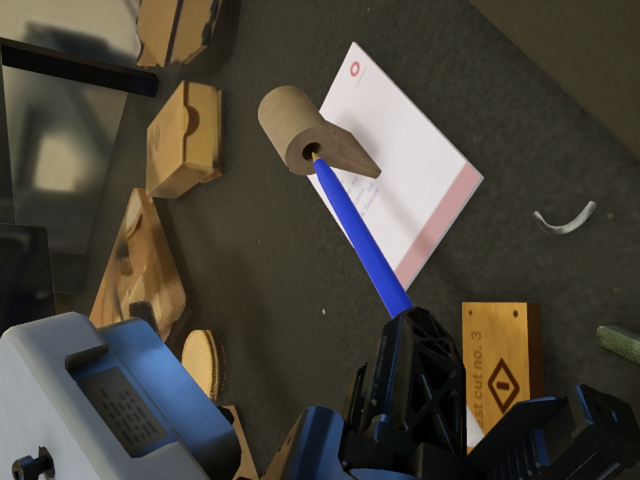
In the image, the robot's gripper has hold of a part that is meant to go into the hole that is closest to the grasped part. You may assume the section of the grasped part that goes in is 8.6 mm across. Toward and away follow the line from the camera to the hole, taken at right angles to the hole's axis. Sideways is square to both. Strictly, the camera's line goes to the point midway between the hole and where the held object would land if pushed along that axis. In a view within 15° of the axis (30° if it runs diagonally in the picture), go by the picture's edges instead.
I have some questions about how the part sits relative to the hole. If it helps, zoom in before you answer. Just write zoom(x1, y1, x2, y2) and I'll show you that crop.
zoom(260, 110, 360, 210)
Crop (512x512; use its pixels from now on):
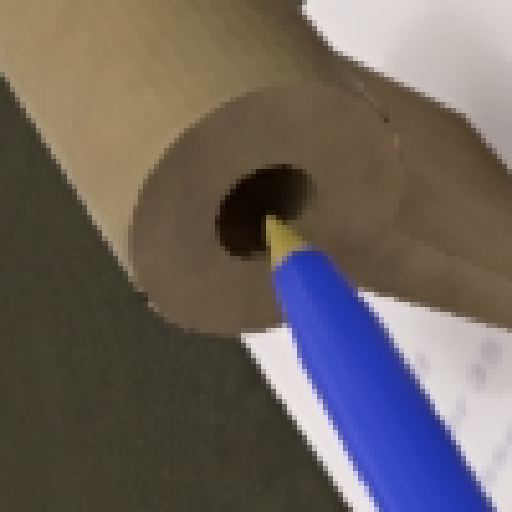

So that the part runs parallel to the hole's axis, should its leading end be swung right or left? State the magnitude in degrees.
3° left

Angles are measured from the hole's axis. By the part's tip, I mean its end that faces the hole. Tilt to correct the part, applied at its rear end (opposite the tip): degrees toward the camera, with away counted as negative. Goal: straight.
-5°

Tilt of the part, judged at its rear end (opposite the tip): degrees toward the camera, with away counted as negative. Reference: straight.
5°

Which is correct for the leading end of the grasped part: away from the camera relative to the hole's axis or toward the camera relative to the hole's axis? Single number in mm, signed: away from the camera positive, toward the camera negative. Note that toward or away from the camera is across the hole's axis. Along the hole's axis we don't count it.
0

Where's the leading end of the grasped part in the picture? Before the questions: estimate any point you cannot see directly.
x=270, y=219

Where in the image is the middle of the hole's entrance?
x=268, y=213

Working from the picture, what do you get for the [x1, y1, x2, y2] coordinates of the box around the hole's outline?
[215, 164, 320, 261]

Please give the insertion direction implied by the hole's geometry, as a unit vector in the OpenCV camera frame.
[-0.39, -0.65, 0.66]

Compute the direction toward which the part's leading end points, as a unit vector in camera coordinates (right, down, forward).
[-0.30, -0.63, 0.72]

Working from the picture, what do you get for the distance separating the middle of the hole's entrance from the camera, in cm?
28.7 cm

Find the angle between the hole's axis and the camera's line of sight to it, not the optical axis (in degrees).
41

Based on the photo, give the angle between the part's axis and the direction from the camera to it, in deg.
36

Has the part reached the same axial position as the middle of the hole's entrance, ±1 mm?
yes

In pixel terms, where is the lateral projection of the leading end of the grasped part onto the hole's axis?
x=271, y=217

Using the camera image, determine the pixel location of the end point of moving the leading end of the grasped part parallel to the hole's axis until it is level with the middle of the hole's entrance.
x=267, y=215
